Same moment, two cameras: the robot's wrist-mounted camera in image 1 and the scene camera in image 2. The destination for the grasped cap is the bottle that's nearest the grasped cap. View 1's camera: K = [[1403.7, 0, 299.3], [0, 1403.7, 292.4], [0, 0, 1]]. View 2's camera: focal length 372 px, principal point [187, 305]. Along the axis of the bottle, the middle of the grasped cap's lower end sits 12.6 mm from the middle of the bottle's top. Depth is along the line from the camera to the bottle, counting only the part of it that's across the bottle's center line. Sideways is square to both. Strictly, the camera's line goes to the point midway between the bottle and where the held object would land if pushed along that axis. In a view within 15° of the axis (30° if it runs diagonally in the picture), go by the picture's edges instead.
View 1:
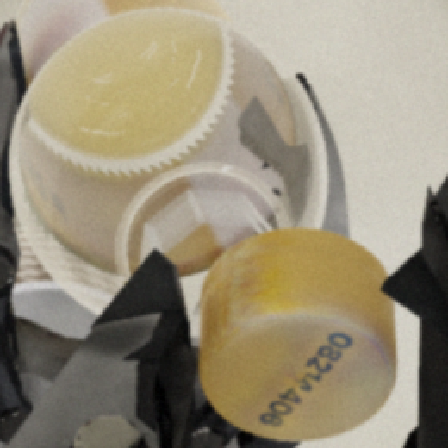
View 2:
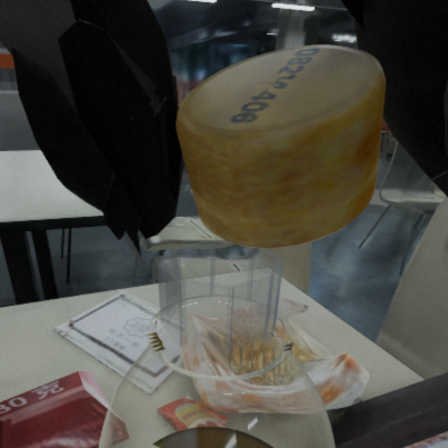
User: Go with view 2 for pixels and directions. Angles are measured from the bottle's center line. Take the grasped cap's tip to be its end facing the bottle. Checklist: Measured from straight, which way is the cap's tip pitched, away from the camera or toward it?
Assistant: The tip is pitched 22° away from the camera.
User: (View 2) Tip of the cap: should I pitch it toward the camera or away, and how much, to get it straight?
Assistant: Toward, 22°
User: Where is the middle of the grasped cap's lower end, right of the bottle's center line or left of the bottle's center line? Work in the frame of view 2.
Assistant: right
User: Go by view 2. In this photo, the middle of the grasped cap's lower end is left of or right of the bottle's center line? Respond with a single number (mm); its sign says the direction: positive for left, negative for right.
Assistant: -9.6
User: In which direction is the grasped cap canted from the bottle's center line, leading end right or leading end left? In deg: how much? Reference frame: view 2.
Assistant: 11 degrees right
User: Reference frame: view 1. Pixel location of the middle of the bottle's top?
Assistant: [220, 284]
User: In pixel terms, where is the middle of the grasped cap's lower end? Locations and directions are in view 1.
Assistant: [297, 298]
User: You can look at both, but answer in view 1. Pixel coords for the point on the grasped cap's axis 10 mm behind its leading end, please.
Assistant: [297, 345]
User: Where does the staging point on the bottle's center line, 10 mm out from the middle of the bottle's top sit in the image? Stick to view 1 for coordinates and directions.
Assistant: [231, 308]
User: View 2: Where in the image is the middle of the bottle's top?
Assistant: [220, 260]
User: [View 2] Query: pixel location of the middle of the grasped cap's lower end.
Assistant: [280, 191]
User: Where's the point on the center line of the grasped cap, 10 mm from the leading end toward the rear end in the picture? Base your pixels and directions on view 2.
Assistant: [275, 135]
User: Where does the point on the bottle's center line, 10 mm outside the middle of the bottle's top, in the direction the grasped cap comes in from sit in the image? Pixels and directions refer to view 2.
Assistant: [223, 207]
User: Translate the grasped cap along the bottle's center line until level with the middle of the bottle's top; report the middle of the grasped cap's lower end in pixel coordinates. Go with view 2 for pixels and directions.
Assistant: [272, 259]
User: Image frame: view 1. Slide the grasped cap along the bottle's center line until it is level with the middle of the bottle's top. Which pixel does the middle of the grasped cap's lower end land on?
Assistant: [279, 268]
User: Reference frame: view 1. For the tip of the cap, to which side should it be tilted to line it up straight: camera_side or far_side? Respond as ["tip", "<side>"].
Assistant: ["tip", "far_side"]
